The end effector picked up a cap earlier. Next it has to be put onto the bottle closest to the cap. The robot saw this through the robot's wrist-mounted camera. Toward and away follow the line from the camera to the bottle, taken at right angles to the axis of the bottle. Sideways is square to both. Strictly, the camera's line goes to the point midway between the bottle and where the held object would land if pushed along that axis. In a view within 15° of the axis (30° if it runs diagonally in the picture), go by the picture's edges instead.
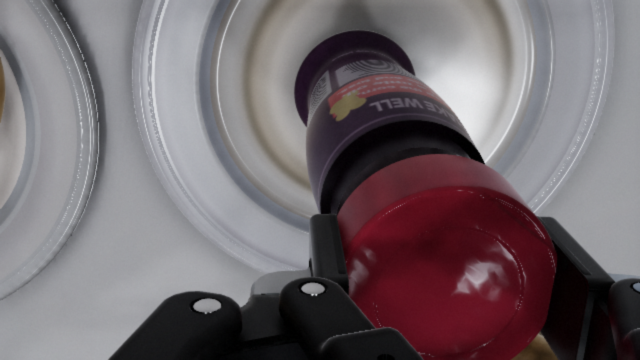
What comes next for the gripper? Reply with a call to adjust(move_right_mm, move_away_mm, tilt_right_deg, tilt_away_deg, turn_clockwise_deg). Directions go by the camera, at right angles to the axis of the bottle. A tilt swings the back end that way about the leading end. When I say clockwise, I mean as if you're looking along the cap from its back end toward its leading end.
adjust(-0.4, -0.1, 1, 5, 0)
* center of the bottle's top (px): (415, 220)
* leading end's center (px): (429, 248)
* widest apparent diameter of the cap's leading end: 204 px
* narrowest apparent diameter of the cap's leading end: 176 px
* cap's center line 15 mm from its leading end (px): (442, 280)
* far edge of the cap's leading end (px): (465, 325)
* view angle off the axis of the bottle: 33°
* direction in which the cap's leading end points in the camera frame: [-0.05, -0.38, 0.92]
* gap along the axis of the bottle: 13.9 mm
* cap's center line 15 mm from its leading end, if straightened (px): (446, 283)
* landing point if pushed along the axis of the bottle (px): (416, 220)
